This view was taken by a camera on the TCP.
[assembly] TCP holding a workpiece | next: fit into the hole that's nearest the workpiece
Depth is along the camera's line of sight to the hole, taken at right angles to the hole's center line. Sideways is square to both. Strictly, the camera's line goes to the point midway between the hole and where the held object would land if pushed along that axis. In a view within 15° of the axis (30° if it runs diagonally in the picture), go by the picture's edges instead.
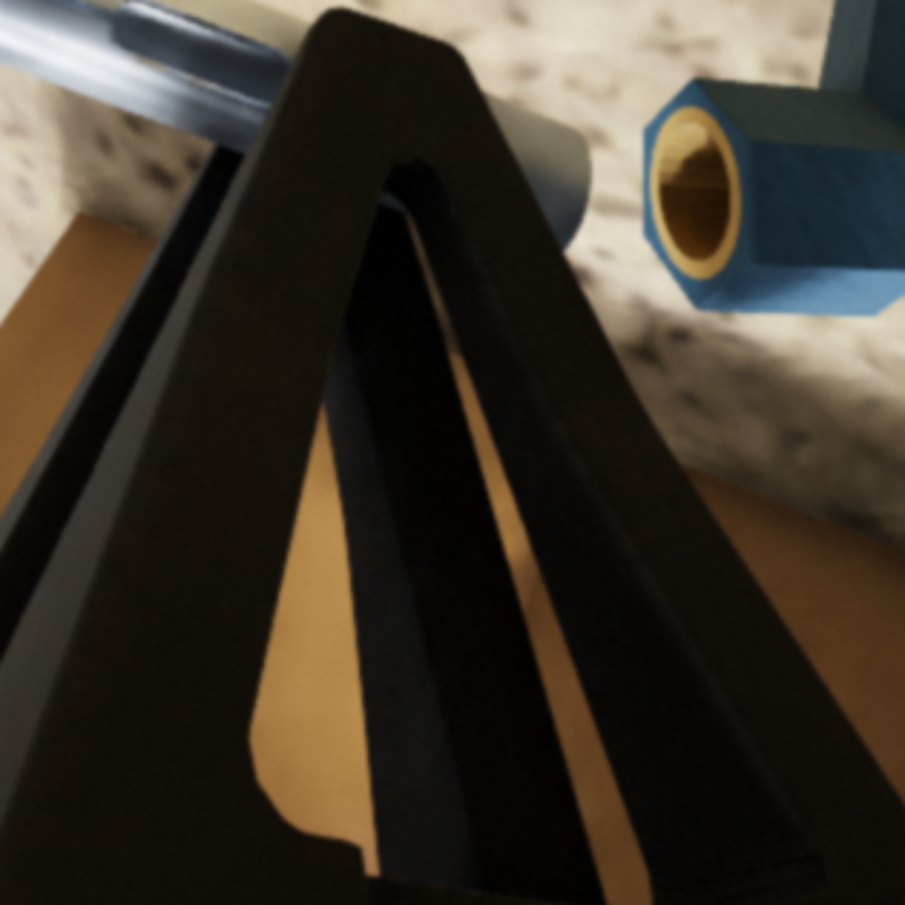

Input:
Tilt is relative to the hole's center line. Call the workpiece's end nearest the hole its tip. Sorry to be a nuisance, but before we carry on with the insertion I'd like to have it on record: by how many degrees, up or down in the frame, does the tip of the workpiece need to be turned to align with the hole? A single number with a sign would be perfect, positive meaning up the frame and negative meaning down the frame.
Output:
+14°
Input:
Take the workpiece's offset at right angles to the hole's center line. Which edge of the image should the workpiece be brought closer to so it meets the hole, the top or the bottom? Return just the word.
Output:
top
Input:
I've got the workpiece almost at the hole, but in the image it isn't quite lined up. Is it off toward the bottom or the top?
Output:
bottom
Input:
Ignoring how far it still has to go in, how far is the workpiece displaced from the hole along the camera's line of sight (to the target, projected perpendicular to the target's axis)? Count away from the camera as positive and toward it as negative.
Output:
-6.4 mm
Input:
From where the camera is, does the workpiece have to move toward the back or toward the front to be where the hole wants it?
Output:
back
